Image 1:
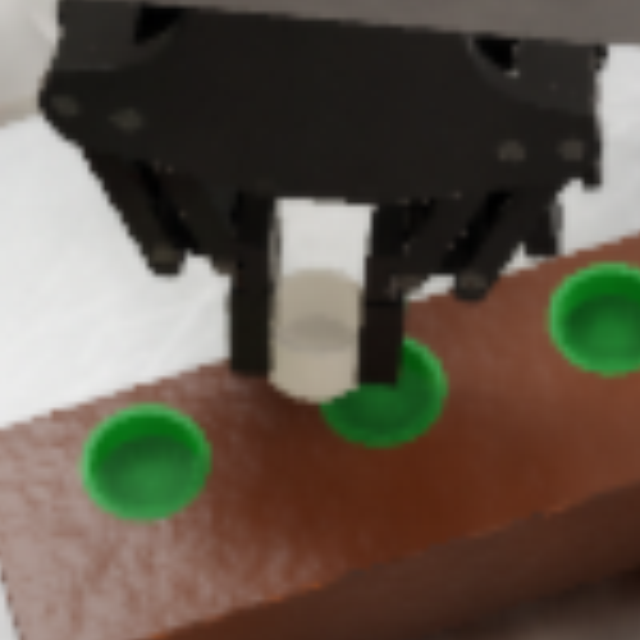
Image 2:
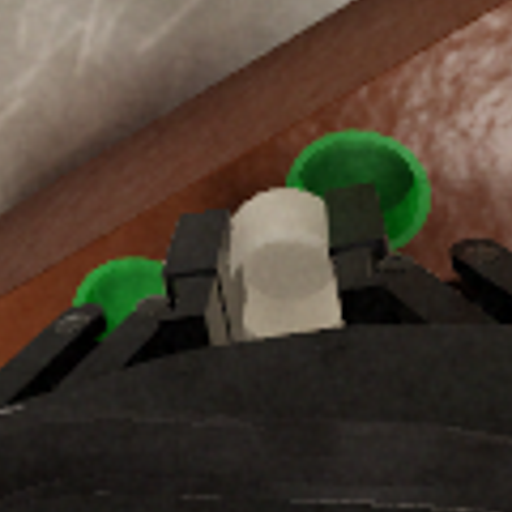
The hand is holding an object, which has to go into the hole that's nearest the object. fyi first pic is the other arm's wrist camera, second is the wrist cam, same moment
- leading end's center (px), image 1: [316, 358]
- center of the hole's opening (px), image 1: [381, 389]
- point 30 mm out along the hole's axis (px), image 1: [375, 304]
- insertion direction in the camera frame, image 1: [-0.01, 0.56, 0.83]
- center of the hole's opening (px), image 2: [357, 195]
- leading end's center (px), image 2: [287, 245]
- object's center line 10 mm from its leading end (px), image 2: [287, 278]
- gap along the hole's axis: 10.4 mm
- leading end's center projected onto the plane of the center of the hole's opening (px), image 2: [289, 206]
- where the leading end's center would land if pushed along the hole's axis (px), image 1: [319, 387]
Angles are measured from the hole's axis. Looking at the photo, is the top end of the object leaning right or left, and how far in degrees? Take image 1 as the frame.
Right, 4°
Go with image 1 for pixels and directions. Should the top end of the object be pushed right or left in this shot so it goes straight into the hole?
Left.
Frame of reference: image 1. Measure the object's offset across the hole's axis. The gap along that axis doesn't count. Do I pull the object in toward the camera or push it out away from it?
Pull it in toward the camera, 1.6 mm.
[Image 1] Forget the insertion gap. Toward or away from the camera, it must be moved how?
Toward the camera
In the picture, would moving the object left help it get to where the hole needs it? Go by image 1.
No
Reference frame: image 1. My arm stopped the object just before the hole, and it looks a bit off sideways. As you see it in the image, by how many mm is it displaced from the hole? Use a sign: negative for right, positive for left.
+10.8 mm
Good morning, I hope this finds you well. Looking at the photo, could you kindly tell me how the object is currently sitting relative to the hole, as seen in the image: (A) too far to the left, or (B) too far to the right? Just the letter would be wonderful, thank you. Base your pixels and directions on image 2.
A
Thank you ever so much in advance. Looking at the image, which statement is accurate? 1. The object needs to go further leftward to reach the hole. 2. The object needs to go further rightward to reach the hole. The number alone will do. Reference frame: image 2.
2
